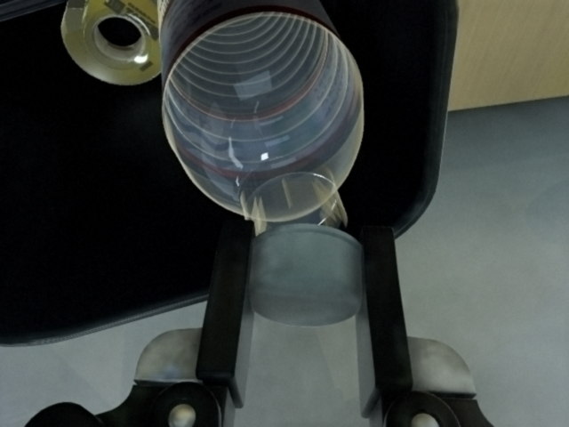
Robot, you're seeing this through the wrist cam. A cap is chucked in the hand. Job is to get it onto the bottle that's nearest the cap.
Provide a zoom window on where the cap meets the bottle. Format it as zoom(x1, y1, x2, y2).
zoom(220, 170, 380, 330)
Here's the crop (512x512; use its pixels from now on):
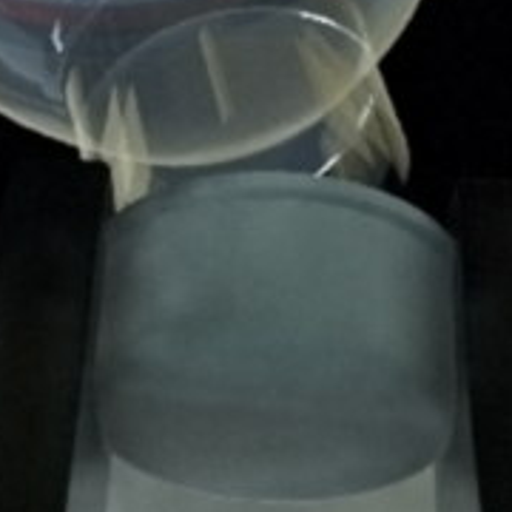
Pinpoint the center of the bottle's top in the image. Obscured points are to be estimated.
(254, 200)
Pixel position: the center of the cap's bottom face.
(274, 283)
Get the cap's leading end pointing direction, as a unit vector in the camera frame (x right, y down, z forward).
[0.06, -0.79, 0.61]
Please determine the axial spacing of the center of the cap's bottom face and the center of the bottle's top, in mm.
6.6 mm
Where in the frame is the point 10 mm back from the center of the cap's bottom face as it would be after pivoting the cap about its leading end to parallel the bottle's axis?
(307, 397)
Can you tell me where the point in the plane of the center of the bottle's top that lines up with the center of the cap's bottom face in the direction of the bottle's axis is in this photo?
(255, 214)
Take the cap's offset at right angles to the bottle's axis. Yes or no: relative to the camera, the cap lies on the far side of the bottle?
Yes
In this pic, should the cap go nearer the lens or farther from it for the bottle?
Nearer
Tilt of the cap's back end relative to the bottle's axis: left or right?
left
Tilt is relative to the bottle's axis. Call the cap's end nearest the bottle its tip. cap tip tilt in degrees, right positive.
15
